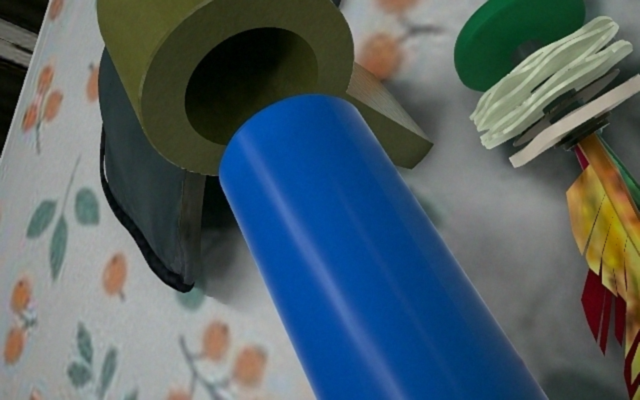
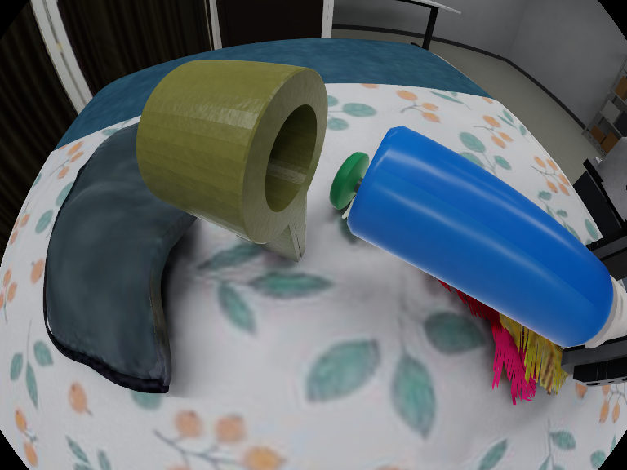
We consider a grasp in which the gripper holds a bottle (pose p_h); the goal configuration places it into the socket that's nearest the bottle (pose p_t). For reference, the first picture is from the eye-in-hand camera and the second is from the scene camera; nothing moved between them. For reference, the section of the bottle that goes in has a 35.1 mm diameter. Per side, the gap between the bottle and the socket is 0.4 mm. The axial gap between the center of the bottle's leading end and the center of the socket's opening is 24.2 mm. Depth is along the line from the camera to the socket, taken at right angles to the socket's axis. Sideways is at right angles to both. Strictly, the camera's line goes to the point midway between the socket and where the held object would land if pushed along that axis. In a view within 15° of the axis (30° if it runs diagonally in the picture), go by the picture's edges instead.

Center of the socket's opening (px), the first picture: (253, 90)
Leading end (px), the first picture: (288, 146)
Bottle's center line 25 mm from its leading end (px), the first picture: (335, 231)
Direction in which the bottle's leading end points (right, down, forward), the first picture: [-0.41, -0.75, 0.52]
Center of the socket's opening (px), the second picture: (294, 159)
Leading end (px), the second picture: (370, 176)
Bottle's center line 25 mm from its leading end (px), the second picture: (445, 215)
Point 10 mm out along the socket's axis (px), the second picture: (324, 168)
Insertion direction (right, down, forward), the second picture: [-0.92, -0.36, 0.19]
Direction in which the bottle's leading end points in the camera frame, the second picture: [-0.87, -0.45, 0.18]
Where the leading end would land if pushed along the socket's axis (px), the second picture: (295, 152)
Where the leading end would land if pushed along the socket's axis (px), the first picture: (249, 84)

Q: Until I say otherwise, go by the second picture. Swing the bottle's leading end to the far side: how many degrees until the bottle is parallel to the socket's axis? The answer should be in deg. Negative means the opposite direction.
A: -1.4

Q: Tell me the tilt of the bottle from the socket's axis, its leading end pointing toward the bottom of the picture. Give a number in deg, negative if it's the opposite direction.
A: -6.0

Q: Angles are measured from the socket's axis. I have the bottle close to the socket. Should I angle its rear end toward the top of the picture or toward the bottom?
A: Top

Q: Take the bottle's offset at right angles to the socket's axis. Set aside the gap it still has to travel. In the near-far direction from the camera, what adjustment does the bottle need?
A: Move it farther from the camera.

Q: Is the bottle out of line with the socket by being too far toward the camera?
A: Yes
